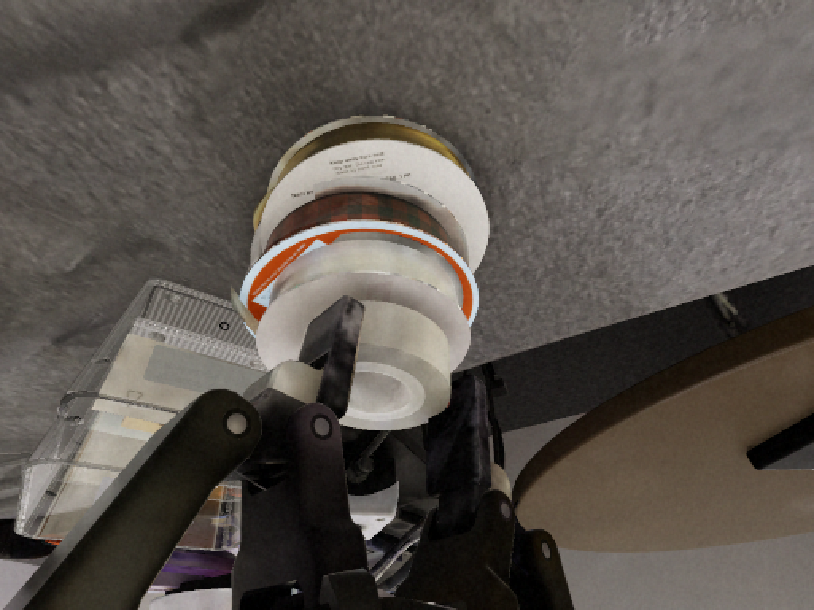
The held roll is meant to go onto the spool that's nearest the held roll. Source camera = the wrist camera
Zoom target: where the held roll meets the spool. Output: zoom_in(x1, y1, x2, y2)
zoom_in(210, 170, 630, 590)
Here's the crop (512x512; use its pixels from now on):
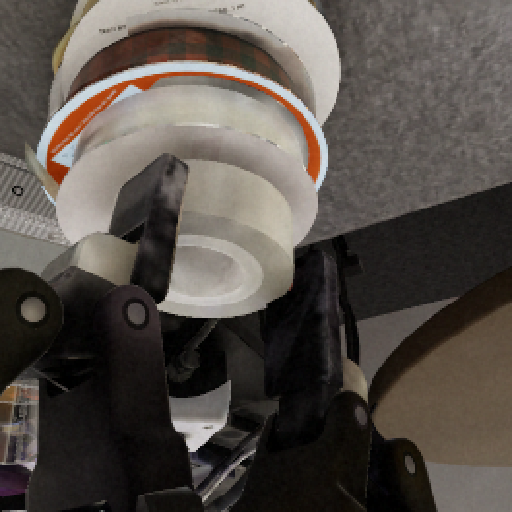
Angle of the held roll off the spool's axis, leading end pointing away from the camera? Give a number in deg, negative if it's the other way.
1
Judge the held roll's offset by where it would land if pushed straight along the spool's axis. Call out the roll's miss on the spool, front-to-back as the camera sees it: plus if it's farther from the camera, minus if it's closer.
-8.3 mm
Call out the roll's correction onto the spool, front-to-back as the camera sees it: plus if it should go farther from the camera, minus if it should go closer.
+8.3 mm
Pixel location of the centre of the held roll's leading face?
(204, 220)
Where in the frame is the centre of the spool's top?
(190, 218)
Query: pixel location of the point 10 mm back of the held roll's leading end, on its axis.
(200, 247)
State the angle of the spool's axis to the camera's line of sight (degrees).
54
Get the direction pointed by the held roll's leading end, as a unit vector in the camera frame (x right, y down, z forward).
[0.06, -0.73, 0.68]
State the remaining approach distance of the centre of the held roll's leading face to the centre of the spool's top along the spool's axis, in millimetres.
6.9 mm
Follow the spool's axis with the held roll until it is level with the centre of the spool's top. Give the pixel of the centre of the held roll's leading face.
(203, 202)
